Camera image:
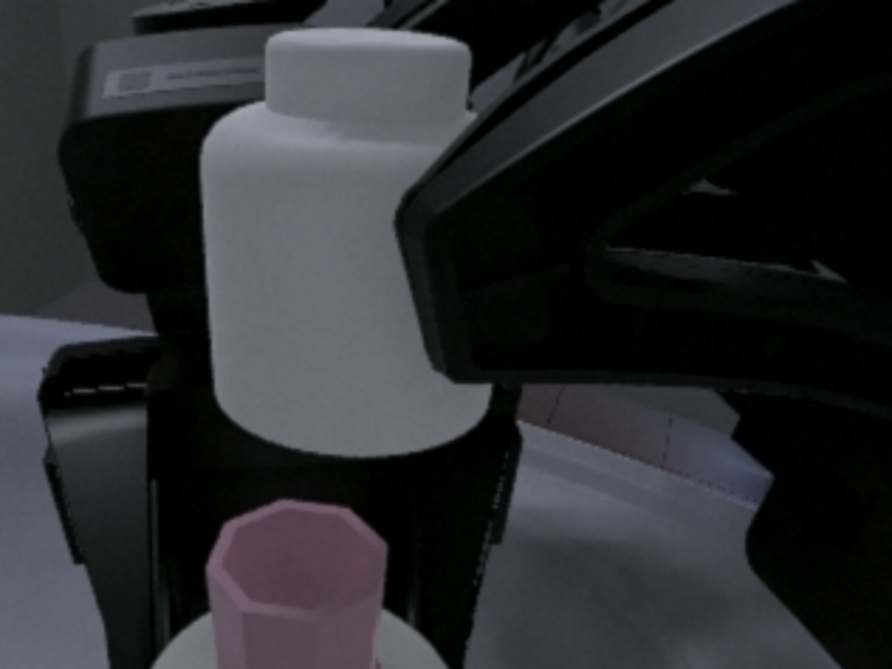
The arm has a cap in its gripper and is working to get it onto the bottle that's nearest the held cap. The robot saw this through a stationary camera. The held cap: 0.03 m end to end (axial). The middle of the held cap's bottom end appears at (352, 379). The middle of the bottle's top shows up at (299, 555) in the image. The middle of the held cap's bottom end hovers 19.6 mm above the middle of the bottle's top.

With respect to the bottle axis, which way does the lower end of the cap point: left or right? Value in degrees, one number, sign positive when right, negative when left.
0.7

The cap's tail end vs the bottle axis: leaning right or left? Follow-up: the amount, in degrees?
Left, 0.7°

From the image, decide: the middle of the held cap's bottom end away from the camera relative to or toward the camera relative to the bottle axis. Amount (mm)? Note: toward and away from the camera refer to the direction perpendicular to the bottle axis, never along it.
Away, 1.4 mm

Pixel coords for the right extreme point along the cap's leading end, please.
(488, 386)

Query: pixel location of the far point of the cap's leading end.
(351, 321)

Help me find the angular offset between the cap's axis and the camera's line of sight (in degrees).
60.4°

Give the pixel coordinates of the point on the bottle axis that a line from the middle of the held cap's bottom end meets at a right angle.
(301, 385)

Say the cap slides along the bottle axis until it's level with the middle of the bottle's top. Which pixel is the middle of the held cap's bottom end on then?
(342, 547)

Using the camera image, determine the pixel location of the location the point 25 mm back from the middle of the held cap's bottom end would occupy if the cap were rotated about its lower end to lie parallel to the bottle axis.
(370, 93)
